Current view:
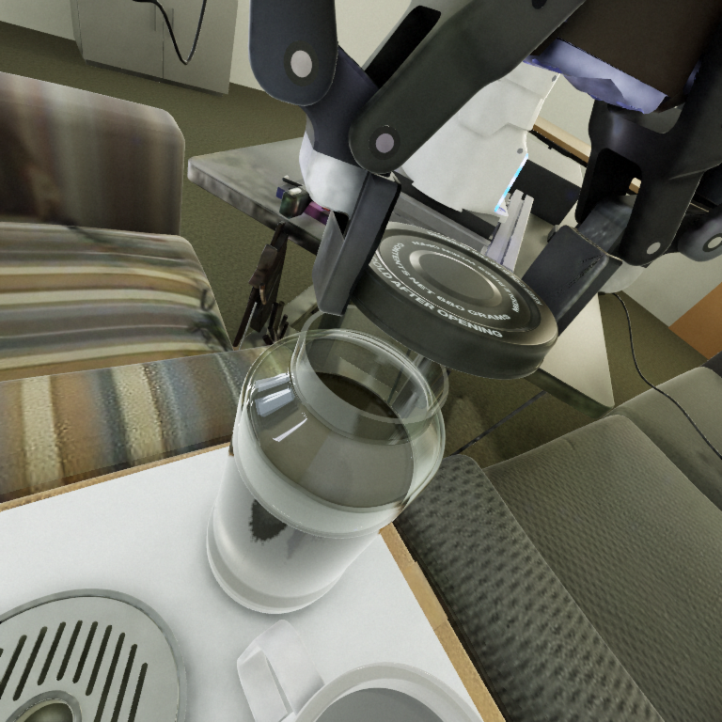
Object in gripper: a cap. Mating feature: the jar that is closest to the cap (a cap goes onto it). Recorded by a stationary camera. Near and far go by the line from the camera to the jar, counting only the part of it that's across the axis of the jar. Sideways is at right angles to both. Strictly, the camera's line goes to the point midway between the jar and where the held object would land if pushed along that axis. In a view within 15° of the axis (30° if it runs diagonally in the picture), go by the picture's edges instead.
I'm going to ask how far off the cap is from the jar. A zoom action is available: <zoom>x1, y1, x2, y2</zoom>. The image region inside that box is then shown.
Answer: <zoom>200, 160, 600, 560</zoom>
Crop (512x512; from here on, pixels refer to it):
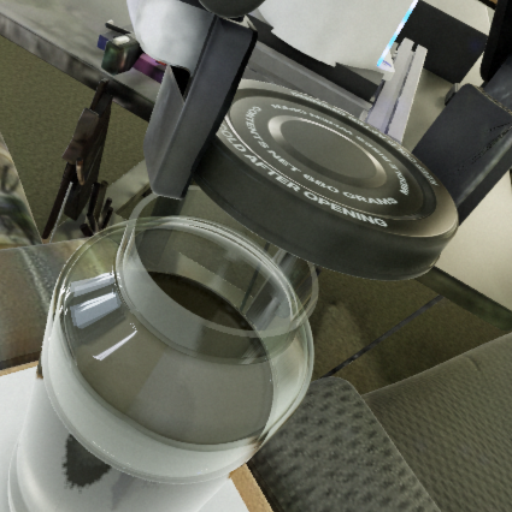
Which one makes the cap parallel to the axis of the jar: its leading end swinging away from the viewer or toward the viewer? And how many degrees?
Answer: 5 degrees away
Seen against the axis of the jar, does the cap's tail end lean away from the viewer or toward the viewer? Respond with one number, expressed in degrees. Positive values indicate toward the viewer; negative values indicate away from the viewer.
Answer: -5
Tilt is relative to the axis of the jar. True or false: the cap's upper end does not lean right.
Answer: true
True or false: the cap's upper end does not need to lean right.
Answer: false
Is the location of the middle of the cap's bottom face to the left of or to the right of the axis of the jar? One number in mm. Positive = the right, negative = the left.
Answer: +9.3
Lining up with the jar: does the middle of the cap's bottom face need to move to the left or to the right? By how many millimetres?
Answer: 9.3 mm left
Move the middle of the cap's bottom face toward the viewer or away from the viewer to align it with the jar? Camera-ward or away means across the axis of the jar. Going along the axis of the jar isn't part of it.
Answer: Away
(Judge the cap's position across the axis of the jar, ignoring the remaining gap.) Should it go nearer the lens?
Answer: No
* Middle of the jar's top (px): x=227, y=252
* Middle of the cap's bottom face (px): x=309, y=182
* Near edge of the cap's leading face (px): x=276, y=248
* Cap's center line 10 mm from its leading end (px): x=329, y=146
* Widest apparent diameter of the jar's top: 207 px
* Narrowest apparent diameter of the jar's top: 132 px
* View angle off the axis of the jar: 51 degrees
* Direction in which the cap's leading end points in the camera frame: [-0.34, 0.73, 0.59]
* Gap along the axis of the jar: 35.3 mm
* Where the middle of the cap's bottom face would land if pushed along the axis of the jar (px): x=249, y=277
